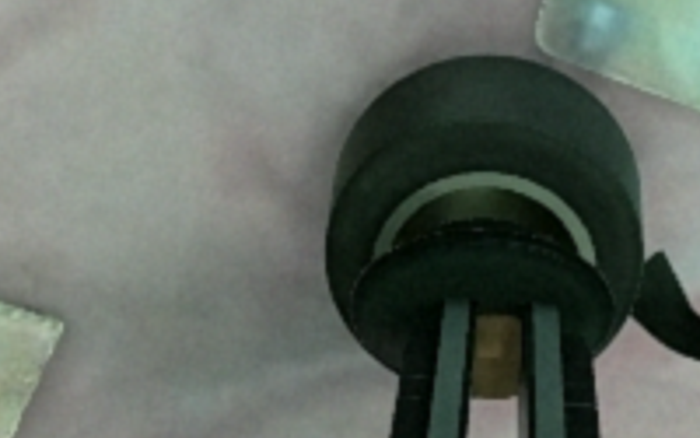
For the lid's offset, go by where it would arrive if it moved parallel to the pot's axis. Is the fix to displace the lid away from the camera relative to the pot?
Yes
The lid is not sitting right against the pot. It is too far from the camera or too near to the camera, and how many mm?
Too near to the camera, by 6.6 mm.
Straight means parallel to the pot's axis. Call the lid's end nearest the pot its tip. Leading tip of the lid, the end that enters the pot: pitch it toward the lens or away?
Away
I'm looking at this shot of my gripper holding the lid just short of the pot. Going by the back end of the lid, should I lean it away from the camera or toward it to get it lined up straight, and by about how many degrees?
Toward the camera, 24°
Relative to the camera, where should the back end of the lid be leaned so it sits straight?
Toward the camera
